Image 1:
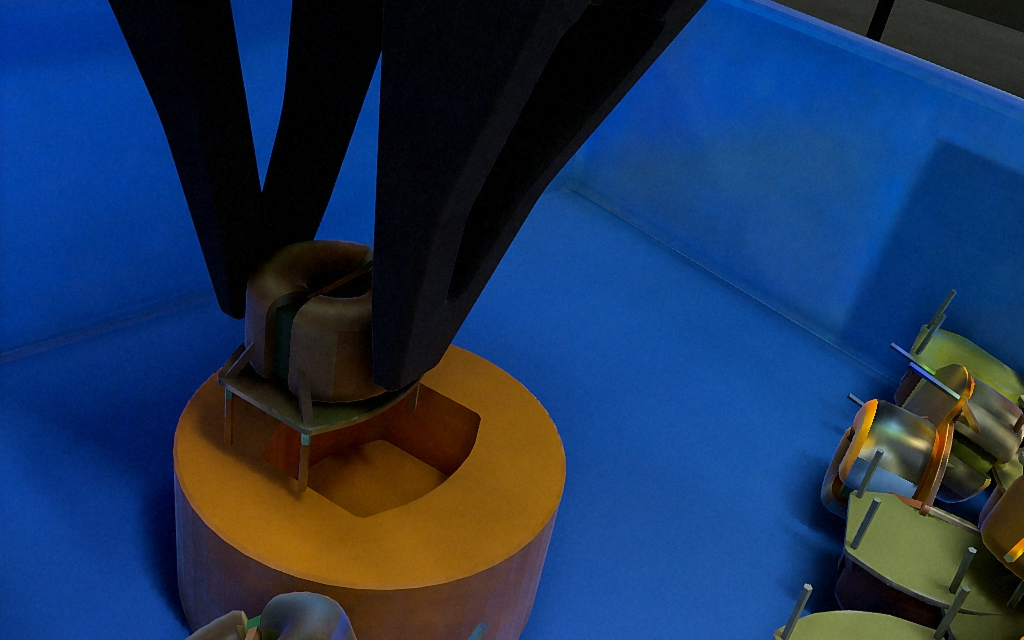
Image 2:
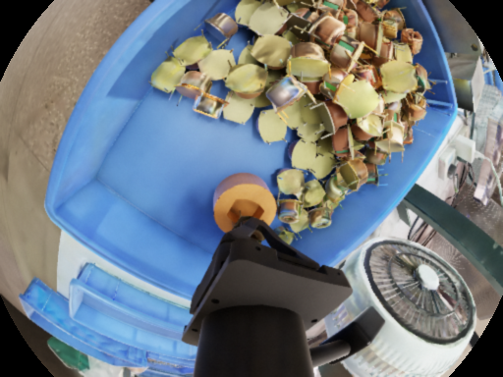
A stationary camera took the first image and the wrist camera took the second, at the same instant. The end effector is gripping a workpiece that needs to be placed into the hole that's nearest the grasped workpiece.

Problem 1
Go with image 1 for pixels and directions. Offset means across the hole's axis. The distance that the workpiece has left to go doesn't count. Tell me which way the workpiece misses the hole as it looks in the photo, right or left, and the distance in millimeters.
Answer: Left, 9.0 millimeters

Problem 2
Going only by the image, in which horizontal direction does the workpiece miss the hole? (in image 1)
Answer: Leftward

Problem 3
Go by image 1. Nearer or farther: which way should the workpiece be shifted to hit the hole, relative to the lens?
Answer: Farther
